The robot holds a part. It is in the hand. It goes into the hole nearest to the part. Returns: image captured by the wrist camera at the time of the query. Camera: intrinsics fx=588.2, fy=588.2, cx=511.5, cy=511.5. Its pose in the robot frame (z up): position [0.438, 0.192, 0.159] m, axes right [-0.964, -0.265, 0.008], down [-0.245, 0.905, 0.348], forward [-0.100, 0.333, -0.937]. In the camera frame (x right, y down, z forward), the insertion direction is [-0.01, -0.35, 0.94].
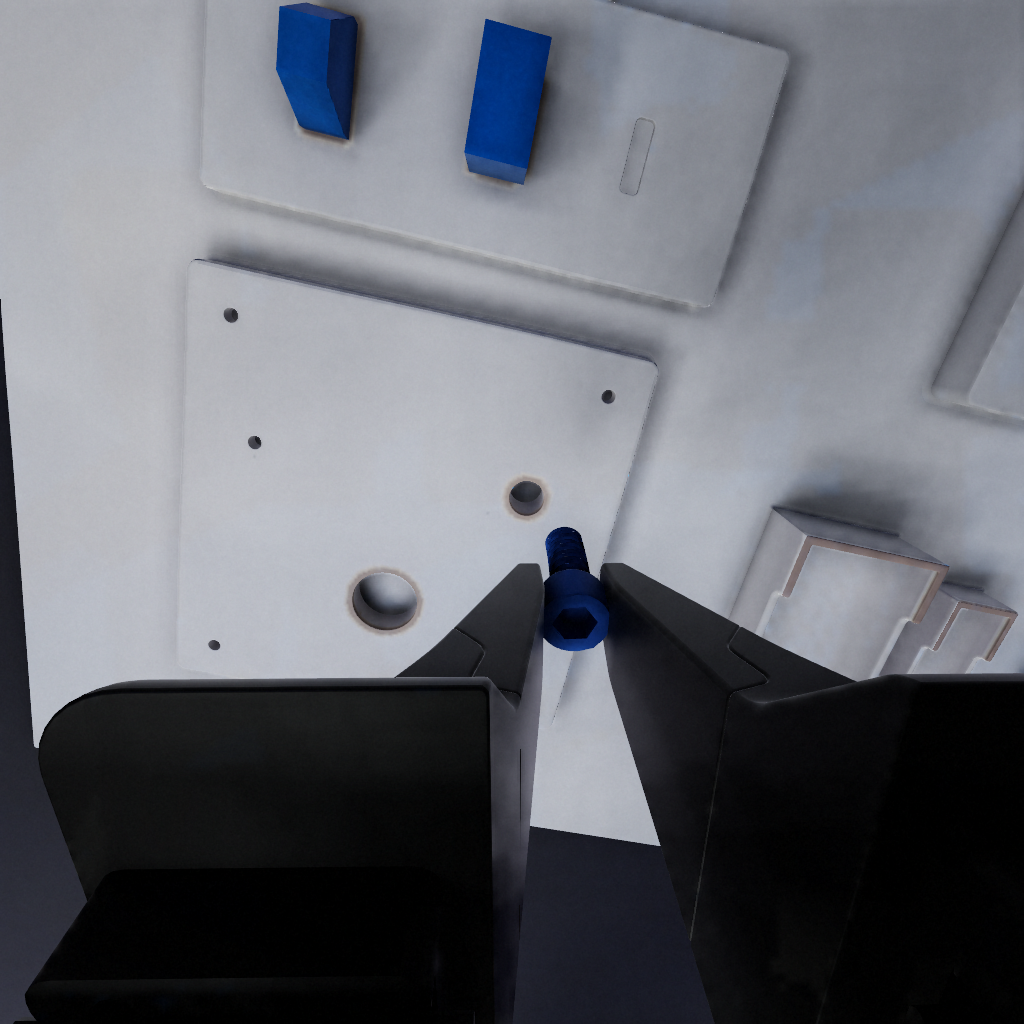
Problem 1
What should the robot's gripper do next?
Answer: Swing the part's back end 2.0° to the right and 6.4° nearer to the camera, pivoting on its leading end. Move the part 7.0 mm to the left and 1.5 mm nearer to the camera. Then guide it straight in.

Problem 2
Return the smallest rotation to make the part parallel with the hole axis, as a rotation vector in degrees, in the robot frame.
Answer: [7, 1, 0]

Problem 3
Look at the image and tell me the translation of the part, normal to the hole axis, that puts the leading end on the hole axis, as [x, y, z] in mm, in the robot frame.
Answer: [6.9, 1.6, 0.0]

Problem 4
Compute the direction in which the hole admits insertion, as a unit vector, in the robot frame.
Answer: [0.00, 0.00, -1.00]

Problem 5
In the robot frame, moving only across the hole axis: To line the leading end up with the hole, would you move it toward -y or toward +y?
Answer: +y

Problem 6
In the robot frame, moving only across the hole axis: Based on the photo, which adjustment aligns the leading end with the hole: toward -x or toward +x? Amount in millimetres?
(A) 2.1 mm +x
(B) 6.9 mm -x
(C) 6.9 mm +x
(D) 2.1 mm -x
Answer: C

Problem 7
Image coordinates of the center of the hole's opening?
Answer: [526, 498]

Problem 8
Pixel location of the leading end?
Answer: [563, 541]

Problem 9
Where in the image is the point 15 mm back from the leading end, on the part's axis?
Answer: [569, 580]

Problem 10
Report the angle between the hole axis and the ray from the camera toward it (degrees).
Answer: 19.2°

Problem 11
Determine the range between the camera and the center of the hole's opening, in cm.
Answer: 15.2 cm

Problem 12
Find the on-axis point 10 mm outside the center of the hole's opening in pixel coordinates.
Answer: [527, 512]

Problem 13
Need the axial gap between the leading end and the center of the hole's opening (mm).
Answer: 27.4 mm

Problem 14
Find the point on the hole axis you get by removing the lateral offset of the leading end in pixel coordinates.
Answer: [530, 540]

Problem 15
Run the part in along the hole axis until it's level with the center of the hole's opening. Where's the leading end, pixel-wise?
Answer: [554, 499]
